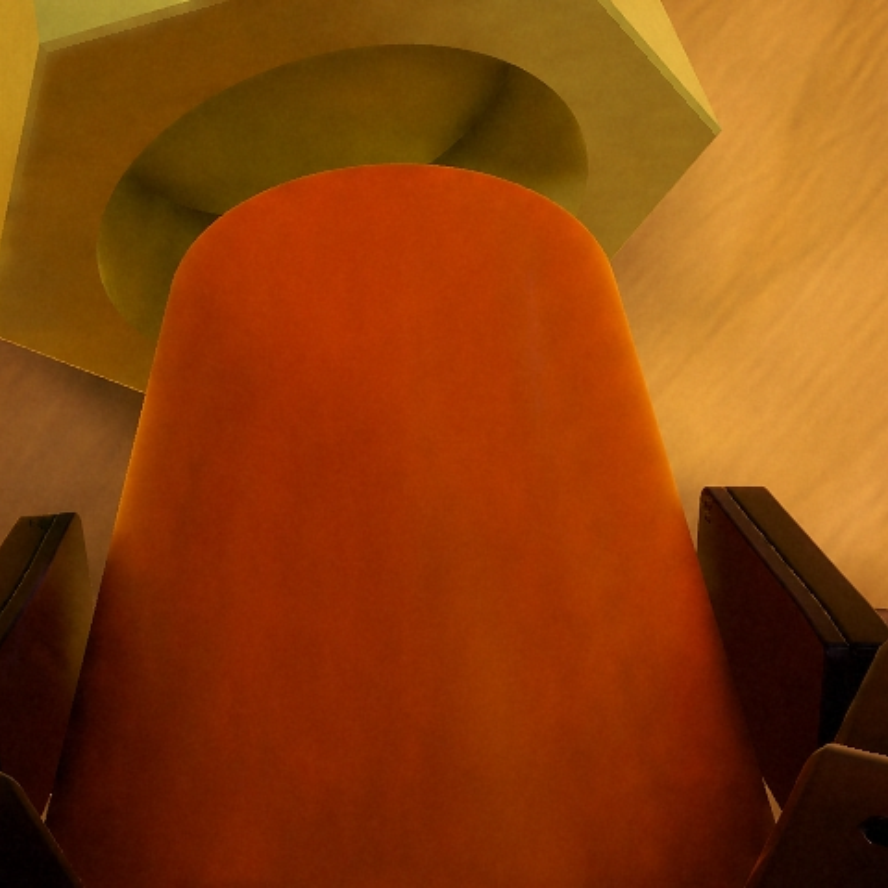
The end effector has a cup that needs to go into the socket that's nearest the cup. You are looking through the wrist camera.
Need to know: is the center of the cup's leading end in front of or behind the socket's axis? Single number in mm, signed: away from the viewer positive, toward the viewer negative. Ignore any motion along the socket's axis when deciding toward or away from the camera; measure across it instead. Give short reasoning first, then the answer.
Leading end at [389, 289], socket at [346, 236]
Gap along the axis ≈ 13.5 mm
Pushed straight in, it lands at [367, 209]
Its miss has a component of 19.7 px toward the viewer
Scale that way ≈ 4.44 px/mm
Offset = 19.7 / 4.44 = 4.4 mm
=> -4.4
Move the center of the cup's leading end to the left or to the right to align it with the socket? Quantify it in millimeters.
3.7 mm left
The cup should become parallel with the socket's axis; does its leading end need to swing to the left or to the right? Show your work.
Leading end at [389, 289]
50 mm back along its center line: [398, 661]
If it were straight, that would be at [490, 649]
The difference has a component of 91.9 px to the left
At about 8.92 px/mm, that's 91.9 / 8.92 = 10.3 mm
Its back end leans asin(10.3 / 50) = 12° that way, so its leading end points to the right
=> left
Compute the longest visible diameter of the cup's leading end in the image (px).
418
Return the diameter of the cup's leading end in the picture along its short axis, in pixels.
234
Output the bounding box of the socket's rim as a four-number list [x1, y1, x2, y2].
[97, 44, 587, 371]
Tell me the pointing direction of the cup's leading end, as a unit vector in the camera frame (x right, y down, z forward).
[0.00, -0.90, 0.44]
